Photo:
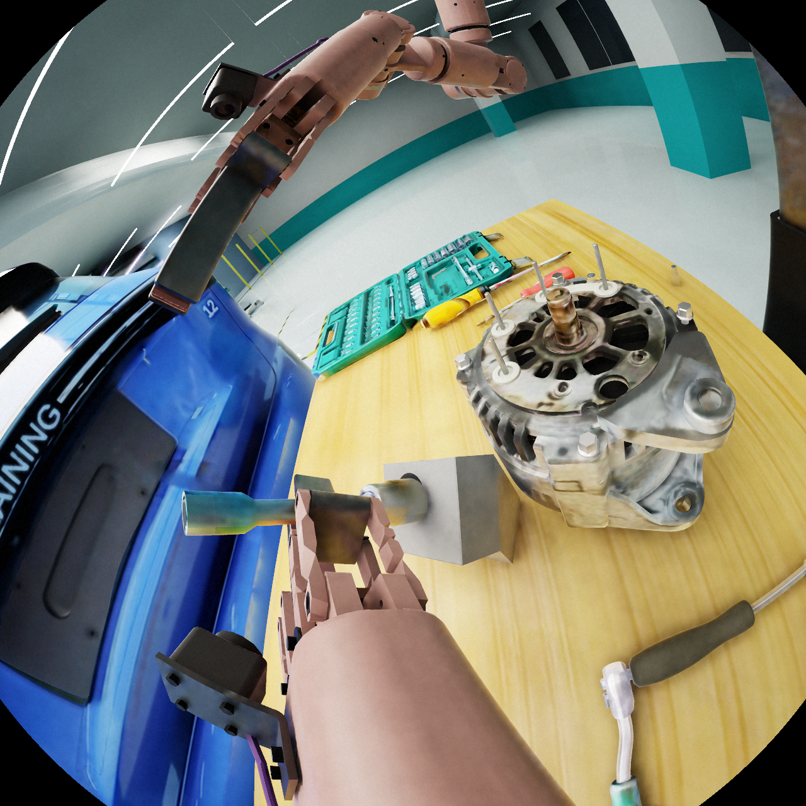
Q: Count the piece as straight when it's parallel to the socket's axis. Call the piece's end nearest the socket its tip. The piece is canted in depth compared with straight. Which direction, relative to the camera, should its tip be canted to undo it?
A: Toward the camera
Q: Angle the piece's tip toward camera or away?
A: toward
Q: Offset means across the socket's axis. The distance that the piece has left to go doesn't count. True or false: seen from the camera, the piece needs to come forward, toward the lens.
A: False
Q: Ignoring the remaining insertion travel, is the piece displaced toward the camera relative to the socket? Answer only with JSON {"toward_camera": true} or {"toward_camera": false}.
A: {"toward_camera": true}
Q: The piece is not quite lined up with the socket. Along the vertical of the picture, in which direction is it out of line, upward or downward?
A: Downward
